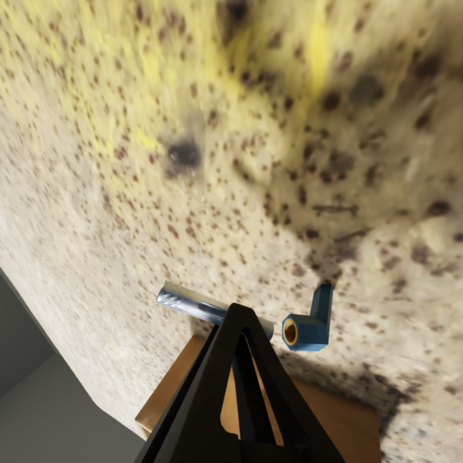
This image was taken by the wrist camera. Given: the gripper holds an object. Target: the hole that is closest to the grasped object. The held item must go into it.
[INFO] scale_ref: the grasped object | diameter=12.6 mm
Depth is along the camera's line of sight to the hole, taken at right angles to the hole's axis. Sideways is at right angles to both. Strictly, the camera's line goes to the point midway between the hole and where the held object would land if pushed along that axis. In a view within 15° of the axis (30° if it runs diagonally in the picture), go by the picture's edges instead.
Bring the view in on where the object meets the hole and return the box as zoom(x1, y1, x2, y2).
zoom(180, 270, 320, 410)
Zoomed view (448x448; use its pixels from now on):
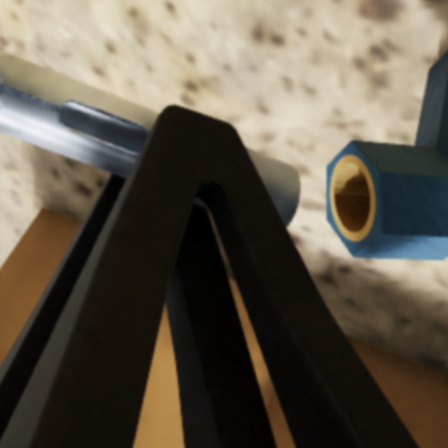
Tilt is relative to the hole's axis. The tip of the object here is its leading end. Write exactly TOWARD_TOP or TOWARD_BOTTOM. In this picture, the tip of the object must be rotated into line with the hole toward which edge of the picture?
TOWARD_TOP
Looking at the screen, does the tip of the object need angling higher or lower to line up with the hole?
Higher
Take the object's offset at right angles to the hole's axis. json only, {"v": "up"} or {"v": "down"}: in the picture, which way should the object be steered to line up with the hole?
{"v": "up"}
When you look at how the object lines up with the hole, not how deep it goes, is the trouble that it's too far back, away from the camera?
No
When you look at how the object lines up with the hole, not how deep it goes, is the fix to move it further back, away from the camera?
Yes
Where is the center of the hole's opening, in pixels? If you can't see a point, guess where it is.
(351, 197)
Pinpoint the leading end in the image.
(281, 198)
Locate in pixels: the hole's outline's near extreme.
(370, 198)
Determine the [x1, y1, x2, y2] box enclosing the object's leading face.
[263, 164, 300, 233]
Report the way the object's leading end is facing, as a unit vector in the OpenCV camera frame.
[0.88, 0.42, 0.22]
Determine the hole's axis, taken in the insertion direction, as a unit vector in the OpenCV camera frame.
[0.94, 0.19, 0.29]
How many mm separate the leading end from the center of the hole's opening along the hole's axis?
20.0 mm
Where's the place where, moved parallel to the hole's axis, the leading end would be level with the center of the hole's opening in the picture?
(370, 203)
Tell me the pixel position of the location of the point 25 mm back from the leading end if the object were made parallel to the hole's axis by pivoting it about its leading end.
(159, 190)
